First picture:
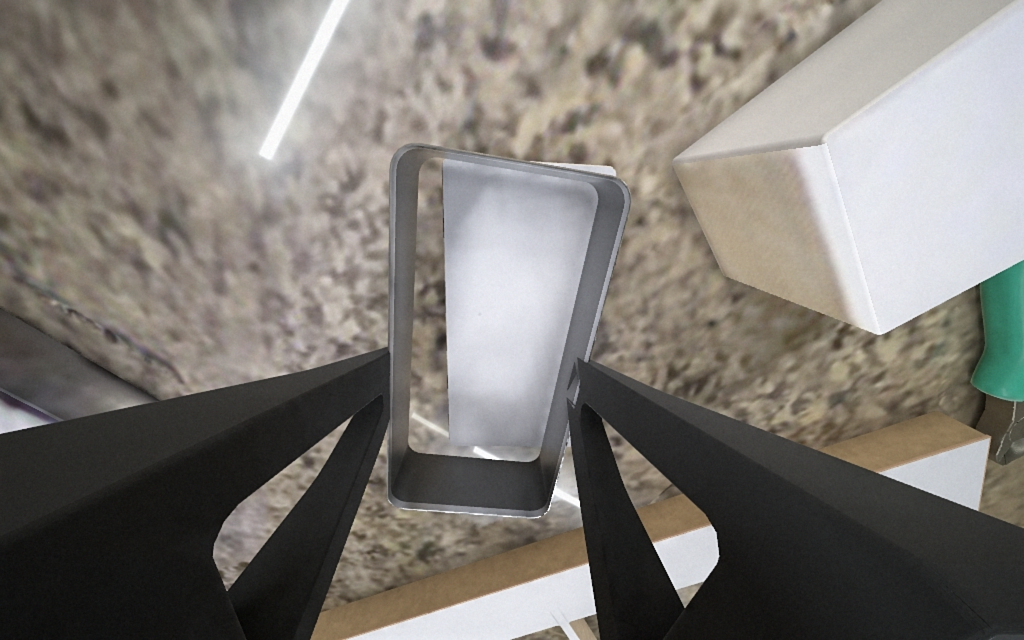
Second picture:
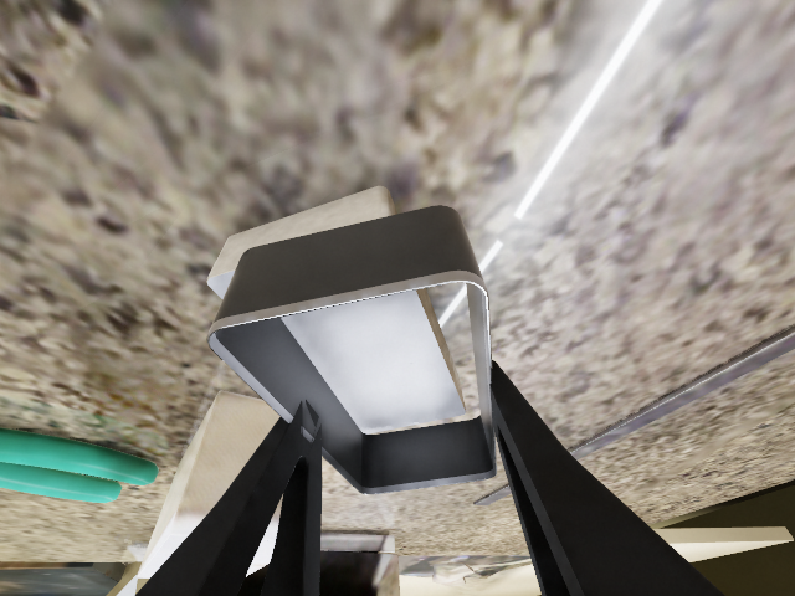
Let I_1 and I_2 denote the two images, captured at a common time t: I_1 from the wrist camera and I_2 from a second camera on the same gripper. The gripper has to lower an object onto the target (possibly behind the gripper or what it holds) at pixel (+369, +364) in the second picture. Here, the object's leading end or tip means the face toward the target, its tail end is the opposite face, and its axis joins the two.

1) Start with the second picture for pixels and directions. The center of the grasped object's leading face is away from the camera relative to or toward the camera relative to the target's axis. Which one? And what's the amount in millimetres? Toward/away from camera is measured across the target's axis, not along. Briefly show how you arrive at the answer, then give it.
The second picture: leading end at (394, 360), target at (369, 364)
The first picture: leading end at (490, 338), target at (520, 328)
Let g be the gap along the axis, d the offset away from the second picture's camera, and s the offset to the right in the second picture
s ≈ 8.5 mm
In the second picture it looks -1.4 mm out along the axis: 0.83 g + 0.56 d - 0.02 s = -1.4
In the first picture it looks 1.6 mm out along the axis: 0.4 g - 0.79 d - 0.47 s = 1.6
Solving: g = 2.5 mm, d = -5.8 mm
=> 5.8 mm toward
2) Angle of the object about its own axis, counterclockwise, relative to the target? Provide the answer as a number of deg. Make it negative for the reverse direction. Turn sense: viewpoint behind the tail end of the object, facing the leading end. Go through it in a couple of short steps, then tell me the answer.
Across its leading end, its midline runs from (318, 373) to (475, 345)
Matched to the target, that would run from (321, 377) to (474, 341)
So it's rolled about 5° clockwise
=> -5
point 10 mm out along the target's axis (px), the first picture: (522, 341)
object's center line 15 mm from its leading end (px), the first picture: (488, 360)
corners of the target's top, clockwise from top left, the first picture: (440, 154), (620, 165), (574, 448), (447, 446)
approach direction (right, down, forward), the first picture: [-0.04, -0.37, 0.93]
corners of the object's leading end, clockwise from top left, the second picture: (230, 251), (460, 198), (482, 418), (363, 436)
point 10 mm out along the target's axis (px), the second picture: (369, 391)
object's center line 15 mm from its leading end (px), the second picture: (397, 403)
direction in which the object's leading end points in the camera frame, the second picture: [-0.06, -0.70, 0.71]
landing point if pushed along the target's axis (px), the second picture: (394, 353)
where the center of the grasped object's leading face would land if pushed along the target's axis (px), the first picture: (490, 335)
